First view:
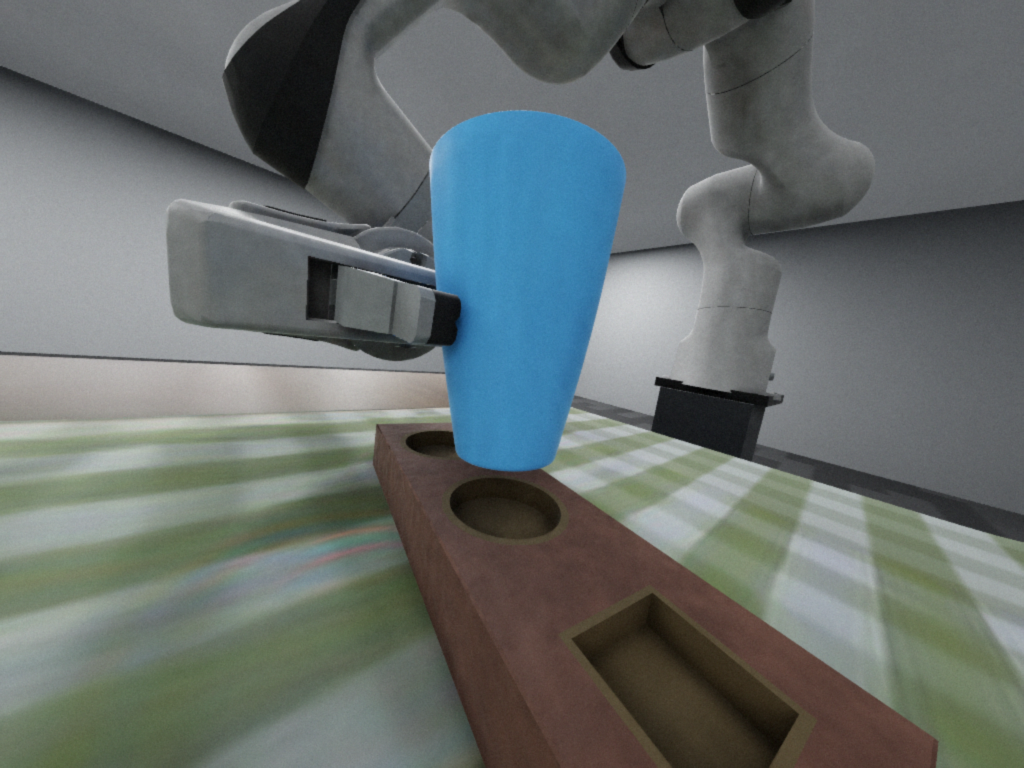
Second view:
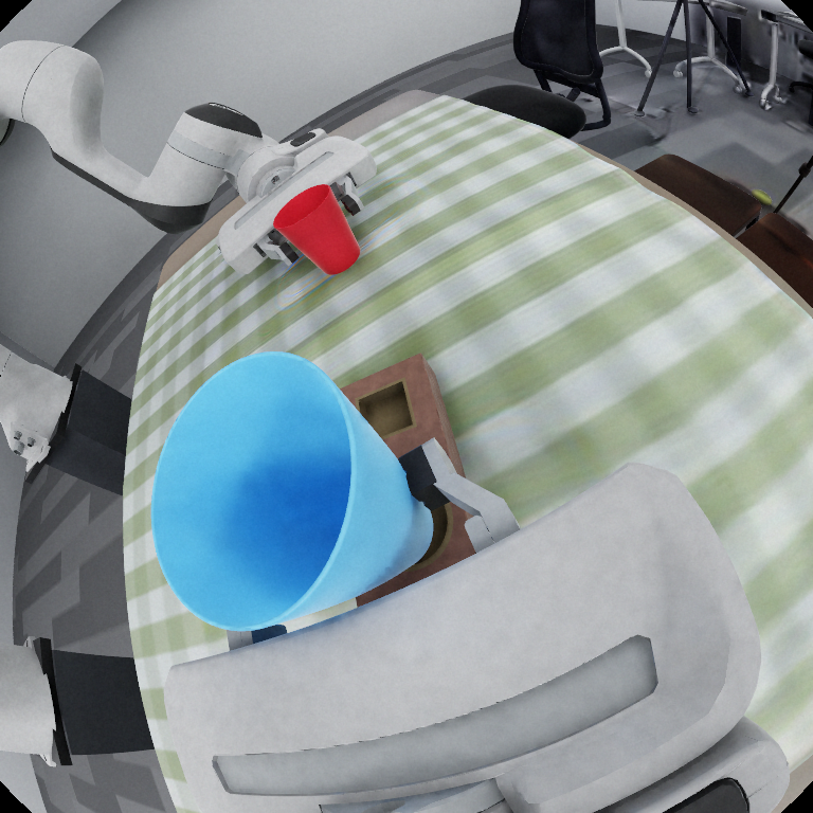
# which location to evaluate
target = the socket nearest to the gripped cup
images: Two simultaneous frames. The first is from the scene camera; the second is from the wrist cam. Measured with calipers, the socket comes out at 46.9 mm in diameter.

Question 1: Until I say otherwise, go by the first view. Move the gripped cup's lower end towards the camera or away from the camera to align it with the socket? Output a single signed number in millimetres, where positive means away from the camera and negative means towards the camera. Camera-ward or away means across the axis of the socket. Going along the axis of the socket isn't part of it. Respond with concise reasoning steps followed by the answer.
The first view: leading end at (505, 454), socket at (505, 503)
The second view: leading end at (393, 528), socket at (406, 523)
Let g be the gap along the axis, d the offset away from the first view's camera, and s the offset to the right in the first view
s ≈ -3.2 mm
In the first view it looks 19.3 mm out along the axis: 0.88 g + 0.48 d + 0.01 s = 19.3
In the second view it looks 4.9 mm across the axis (down is positive): 1.0 d + 0.03 s = 4.9
Solving: g = 19.2 mm, d = 5.0 mm
Answer: -5.0
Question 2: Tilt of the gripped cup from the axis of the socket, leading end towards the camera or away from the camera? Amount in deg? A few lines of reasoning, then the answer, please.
If it were straight, the gripped cup would be seen about 69° from end-on
It's seen about 72° from end-on
Its tail end leans 72 - 69 = 3° away from the camera, so its leading end points towards the camera
Answer: Towards, 3°
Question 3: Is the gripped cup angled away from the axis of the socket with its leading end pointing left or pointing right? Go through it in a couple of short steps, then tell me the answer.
Leading end at (505, 454)
50 mm back along its center line: (514, 338)
If it were straight, that would be at (522, 338)
The difference has a component of 7.9 px left
At about 2.41 px/mm, that's 7.9 / 2.41 = 3.3 mm
Its tail end leans asin(3.3 / 50) = 4° that way, so its leading end points right
Answer: Right
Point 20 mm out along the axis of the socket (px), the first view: (512, 458)
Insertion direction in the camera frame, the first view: [-0.14, 0.98, 0.13]
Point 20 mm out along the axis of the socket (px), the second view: (390, 517)
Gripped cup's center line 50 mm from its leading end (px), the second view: (343, 516)
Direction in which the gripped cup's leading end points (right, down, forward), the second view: [0.35, 0.38, 0.86]
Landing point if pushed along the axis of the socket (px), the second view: (408, 534)
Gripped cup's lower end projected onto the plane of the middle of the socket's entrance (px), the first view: (499, 496)
